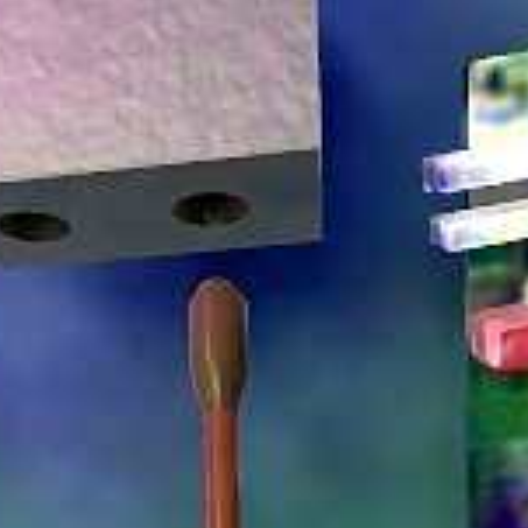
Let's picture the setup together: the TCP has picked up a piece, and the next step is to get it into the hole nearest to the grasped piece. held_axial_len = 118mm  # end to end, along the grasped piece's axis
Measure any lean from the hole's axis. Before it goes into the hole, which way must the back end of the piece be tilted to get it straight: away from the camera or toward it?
The back end must be tilted 10° away from the camera.
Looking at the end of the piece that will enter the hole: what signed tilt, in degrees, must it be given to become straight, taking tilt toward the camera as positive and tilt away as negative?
10°
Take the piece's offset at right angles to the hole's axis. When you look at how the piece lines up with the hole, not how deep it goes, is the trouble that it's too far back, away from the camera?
No
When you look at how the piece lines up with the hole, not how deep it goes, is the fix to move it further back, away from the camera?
Yes
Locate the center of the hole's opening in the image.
[210, 210]
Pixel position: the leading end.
[217, 286]
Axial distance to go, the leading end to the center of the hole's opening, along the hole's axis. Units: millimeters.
12.4 mm
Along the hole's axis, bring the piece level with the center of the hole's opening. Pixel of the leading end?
[214, 203]
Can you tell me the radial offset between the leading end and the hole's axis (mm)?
2.4 mm
